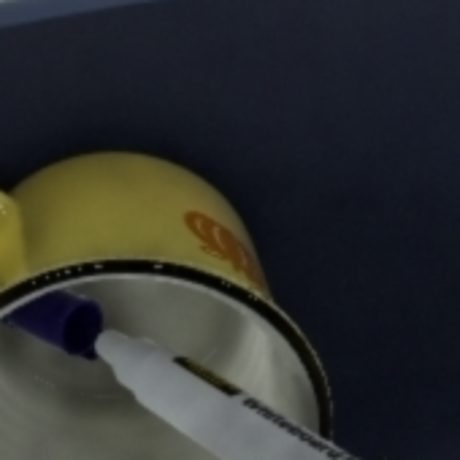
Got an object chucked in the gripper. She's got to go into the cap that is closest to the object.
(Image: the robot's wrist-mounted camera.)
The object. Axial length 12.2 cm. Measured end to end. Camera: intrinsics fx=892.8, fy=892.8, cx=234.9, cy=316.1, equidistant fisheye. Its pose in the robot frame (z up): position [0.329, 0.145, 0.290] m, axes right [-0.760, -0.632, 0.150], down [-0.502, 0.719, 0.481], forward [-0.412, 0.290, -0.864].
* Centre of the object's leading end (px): (89, 331)
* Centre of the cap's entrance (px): (82, 327)
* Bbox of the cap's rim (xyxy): [63, 304, 100, 351]
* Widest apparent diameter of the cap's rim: 50 px
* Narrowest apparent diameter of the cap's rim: 34 px
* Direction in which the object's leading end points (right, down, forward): [-0.67, -0.36, 0.65]
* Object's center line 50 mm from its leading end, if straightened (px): (243, 398)
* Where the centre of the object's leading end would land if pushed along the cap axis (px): (70, 323)
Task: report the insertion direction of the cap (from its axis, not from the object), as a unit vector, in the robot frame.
[0.50, 0.45, -0.74]
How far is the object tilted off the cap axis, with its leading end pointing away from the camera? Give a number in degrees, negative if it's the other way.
6
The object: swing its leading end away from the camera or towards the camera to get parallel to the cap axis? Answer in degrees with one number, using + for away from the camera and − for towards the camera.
-6
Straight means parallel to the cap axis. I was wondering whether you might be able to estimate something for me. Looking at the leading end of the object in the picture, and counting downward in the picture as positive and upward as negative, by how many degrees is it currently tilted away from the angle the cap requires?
-6°
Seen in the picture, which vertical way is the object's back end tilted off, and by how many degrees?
Down, 6°
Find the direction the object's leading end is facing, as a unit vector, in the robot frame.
[0.43, 0.36, -0.83]
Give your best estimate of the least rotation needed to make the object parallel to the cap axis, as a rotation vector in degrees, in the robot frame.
[6, -6, 1]
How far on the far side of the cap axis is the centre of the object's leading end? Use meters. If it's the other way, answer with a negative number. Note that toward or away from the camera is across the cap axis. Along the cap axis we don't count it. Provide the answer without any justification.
-0.0047
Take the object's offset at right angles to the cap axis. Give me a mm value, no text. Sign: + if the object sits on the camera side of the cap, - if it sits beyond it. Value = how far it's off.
4.7
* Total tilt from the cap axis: 8°
